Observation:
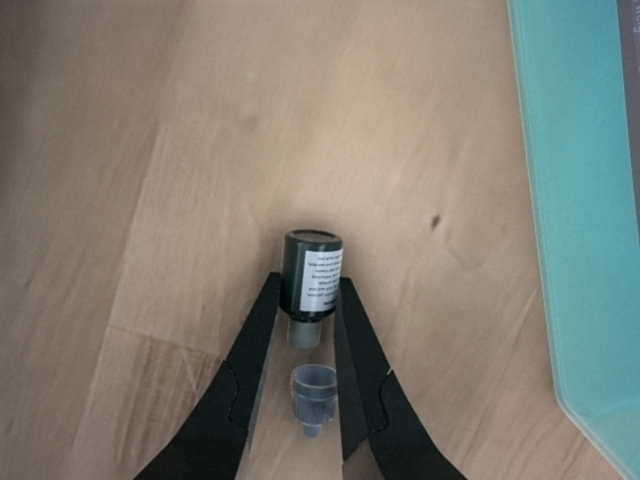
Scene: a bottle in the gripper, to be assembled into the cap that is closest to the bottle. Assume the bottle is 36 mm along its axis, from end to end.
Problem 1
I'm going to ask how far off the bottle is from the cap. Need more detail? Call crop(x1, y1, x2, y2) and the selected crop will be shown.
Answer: crop(180, 230, 400, 450)
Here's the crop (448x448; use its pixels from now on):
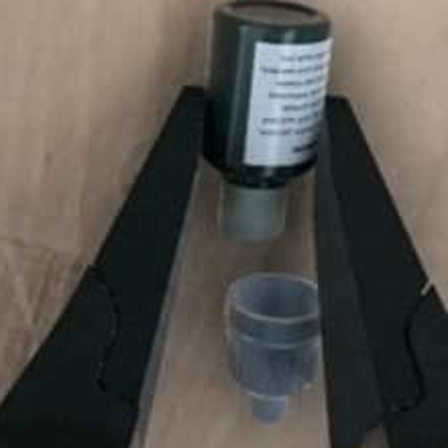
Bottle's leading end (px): [250, 224]
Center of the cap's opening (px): [278, 296]
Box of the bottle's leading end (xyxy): [217, 209, 283, 240]
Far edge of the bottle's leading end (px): [252, 210]
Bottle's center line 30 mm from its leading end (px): [269, 48]
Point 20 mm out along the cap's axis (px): [288, 181]
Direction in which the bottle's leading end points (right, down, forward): [-0.10, 0.96, 0.24]
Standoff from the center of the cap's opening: 12 mm
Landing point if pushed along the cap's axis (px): [245, 293]
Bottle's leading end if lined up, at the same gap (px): [284, 227]
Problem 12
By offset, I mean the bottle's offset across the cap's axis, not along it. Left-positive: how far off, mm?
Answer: 5 mm
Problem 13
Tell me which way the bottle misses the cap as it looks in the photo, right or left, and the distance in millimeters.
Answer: Left, 5 millimeters
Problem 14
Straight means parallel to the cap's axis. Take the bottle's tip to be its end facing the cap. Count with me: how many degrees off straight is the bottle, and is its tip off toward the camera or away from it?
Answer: 4 degrees, away from the camera.
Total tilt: 4°
